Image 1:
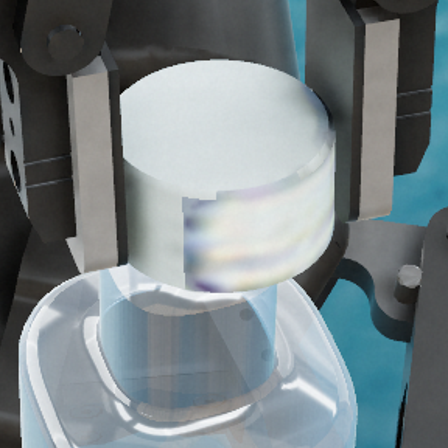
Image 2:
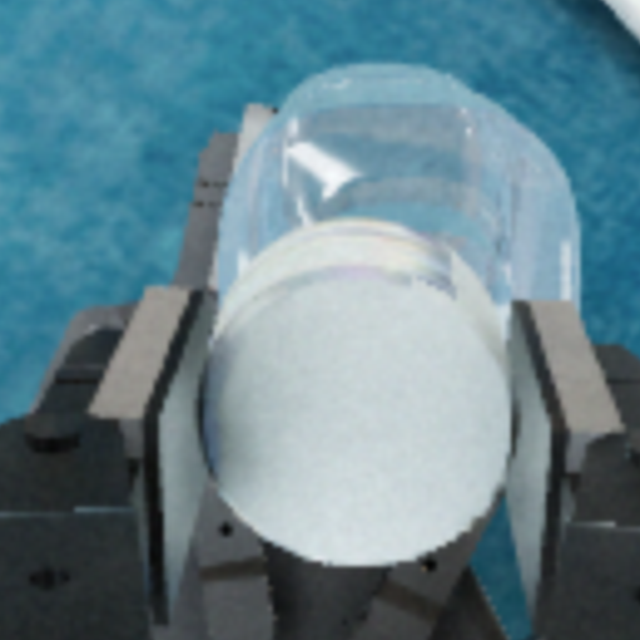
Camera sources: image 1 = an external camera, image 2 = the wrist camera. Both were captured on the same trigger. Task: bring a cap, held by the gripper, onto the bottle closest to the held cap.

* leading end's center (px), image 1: (220, 221)
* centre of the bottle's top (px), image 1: (188, 247)
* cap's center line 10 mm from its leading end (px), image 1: (219, 167)
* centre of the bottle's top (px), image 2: (407, 341)
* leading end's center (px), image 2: (359, 360)
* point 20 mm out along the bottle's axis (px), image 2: (414, 390)
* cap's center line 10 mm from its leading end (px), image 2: (358, 396)
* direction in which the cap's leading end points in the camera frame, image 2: [-0.06, -0.30, 0.95]
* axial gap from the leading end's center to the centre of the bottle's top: 2.3 mm
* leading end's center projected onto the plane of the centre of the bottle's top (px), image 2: (359, 355)
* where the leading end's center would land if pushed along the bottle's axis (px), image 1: (220, 231)

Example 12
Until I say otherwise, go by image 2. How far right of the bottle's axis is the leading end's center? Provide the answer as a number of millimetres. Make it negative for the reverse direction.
-5.6

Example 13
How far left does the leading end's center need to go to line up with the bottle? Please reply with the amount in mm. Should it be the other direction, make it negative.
-5.6

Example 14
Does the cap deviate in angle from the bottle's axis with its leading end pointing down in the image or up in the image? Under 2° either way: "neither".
up

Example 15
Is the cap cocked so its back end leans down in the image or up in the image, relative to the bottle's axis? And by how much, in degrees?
8° down

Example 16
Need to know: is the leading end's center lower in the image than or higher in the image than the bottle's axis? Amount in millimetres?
1.6 mm lower

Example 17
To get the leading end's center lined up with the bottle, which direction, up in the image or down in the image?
up

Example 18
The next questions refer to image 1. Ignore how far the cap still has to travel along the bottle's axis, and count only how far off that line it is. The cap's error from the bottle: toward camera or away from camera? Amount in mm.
Away from camera, 3.4 mm.

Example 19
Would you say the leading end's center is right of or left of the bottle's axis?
right

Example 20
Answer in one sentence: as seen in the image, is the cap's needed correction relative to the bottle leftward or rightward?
Its needed correction is leftward.
